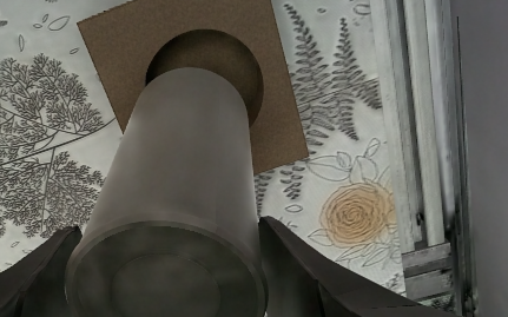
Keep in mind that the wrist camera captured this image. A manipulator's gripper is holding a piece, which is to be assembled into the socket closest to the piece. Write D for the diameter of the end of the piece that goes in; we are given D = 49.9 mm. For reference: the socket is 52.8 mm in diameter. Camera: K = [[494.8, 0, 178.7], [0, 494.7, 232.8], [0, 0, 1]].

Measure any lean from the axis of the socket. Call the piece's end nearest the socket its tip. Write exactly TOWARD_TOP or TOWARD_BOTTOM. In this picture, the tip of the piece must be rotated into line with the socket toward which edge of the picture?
TOWARD_BOTTOM

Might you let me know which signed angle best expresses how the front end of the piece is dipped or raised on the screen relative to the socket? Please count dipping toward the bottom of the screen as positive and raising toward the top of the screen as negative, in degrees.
-8°

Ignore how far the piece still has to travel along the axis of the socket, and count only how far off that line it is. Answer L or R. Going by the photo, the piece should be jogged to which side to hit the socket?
R

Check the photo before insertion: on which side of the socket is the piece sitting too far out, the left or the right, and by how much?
The left, 5.9 mm

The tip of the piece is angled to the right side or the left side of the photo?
It is angled to the right side.

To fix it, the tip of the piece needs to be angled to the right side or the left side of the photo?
It needs to be angled to the left side.

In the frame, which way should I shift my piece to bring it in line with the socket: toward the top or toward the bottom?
top

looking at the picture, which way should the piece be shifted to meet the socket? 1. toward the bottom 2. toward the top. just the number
2

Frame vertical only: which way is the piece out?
Toward the bottom
